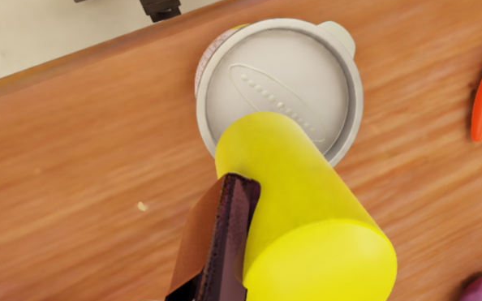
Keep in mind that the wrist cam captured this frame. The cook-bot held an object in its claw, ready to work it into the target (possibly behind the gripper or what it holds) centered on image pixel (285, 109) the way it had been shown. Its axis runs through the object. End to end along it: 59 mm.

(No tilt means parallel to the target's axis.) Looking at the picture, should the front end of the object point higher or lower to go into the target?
lower
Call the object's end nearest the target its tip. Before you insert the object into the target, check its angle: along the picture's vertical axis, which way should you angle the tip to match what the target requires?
Down
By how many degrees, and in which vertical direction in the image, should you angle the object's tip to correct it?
7° down
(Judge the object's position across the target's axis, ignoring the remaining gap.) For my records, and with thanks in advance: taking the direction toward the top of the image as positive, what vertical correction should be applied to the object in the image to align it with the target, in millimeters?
+9 mm
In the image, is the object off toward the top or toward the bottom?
Bottom
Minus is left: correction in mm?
14 mm
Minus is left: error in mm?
-14 mm
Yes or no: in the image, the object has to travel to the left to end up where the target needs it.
No
